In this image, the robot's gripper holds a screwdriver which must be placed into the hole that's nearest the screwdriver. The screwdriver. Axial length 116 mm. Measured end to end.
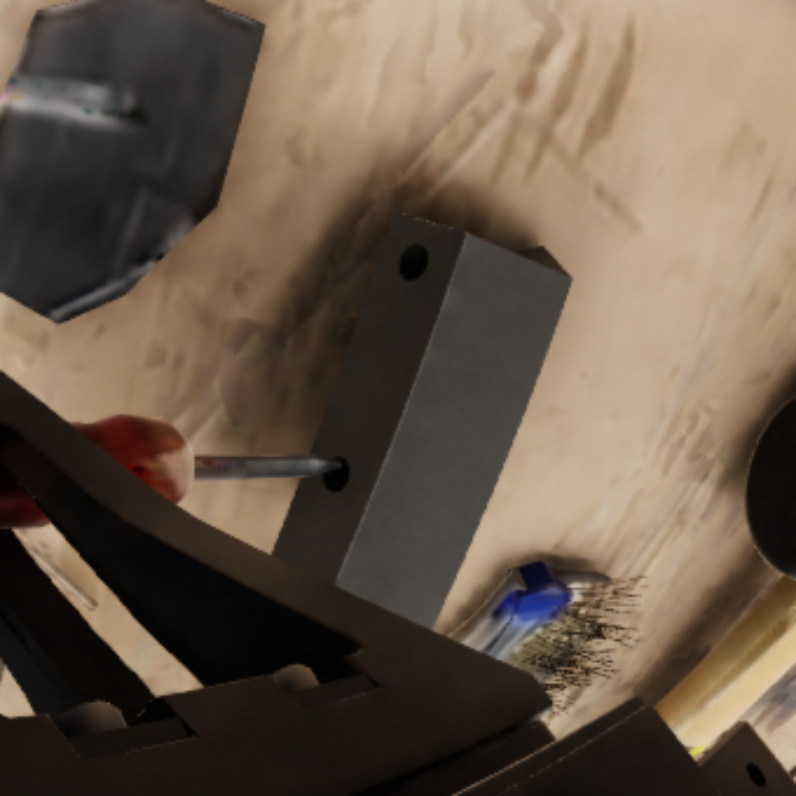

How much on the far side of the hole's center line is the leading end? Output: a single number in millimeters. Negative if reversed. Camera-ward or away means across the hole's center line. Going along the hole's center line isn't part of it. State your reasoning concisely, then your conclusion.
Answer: Leading end at (339, 464), hole at (336, 474)
Gap along the axis ≈ 2.8 mm
Pushed straight in, it lands at (349, 465)
Its miss has a component of 12.3 px closer to the camera
Scale that way ≈ 3.67 px/mm
Offset = 12.3 / 3.67 = 3.4 mm
Final answer: -3.4

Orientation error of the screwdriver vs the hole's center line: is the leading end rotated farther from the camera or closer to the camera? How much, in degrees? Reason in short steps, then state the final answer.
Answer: If it were straight, the screwdriver would be seen about 44° from end-on
It's seen about 42° from end-on
Its rear end leans 44 - 42 = 2° closer to the camera, so its leading end points farther from the camera
Final answer: farther, 2 degrees

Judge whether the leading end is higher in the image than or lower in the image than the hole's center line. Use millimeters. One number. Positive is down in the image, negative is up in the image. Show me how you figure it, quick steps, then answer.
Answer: Leading end at (339, 464), hole at (336, 474)
Gap along the axis ≈ 2.8 mm
Pushed straight in, it lands at (349, 465)
Its miss has a component of 10.2 px up in the image
Scale that way ≈ 5.08 px/mm
Offset = 10.2 / 5.08 = 2.0 mm
Final answer: -2.0

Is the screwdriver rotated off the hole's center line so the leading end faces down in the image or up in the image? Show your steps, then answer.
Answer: Leading end at (339, 464)
30 mm back along its center line: (220, 467)
If it were straight, that would be at (217, 452)
The difference has a component of 14.5 px down in the image
At about 5.86 px/mm, that's 14.5 / 5.86 = 2.5 mm
Its rear end leans asin(2.5 / 30) = 5° that way, so its leading end points up in the image
Final answer: up

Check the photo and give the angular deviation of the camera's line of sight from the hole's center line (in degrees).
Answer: 44 degrees

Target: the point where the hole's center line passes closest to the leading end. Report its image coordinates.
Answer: (326, 473)
